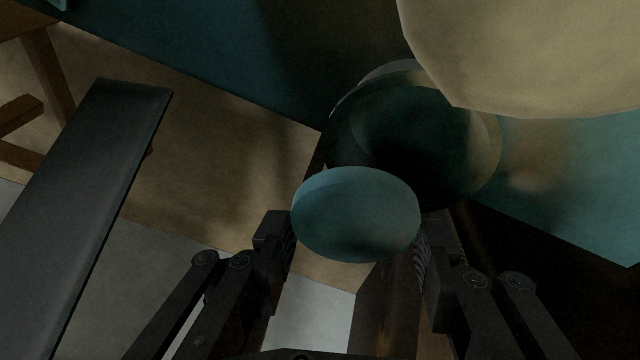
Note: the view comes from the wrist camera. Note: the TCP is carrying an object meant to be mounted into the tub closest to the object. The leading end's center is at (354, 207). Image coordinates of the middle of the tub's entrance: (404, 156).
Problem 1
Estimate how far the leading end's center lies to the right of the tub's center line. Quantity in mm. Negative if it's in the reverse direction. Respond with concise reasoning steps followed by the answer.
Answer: Leading end at (354, 207), tub at (404, 156)
Gap along the axis ≈ 32.6 mm
Pushed straight in, it lands at (366, 152)
Its miss has a component of 38.4 px to the left
Scale that way ≈ 2.38 px/mm
Offset = 38.4 / 2.38 = 16.1 mm
Answer: -16.1
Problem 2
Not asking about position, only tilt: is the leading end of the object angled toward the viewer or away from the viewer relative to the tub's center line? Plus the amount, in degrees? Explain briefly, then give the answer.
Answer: Leading end at (354, 207)
10 mm back along its center line: (353, 230)
If it were straight, that would be at (349, 229)
The difference has a component of 0.7 px away from the viewer
At about 1.84 px/mm, that's 0.7 / 1.84 = 0.4 mm
Its rear end leans asin(0.4 / 10) = 2° that way, so its leading end points toward the viewer
Answer: Toward, 2 degrees
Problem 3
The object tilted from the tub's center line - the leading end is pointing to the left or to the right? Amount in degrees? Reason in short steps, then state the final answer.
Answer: Leading end at (354, 207)
10 mm back along its center line: (353, 230)
If it were straight, that would be at (349, 229)
The difference has a component of 3.8 px to the right
At about 2.99 px/mm, that's 3.8 / 2.99 = 1.3 mm
Its rear end leans asin(1.3 / 10) = 7° that way, so its leading end points to the left
Answer: Left, 7 degrees
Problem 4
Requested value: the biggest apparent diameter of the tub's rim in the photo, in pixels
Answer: 159 px
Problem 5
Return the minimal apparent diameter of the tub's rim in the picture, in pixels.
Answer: 122 px
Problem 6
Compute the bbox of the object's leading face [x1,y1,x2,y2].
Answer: [295, 163, 416, 240]
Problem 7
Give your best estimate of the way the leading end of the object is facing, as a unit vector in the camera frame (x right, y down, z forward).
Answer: [0.11, -0.71, 0.70]
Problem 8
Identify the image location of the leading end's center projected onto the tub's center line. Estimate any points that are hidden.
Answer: (400, 214)
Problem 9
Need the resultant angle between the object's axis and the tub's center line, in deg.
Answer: 8 degrees
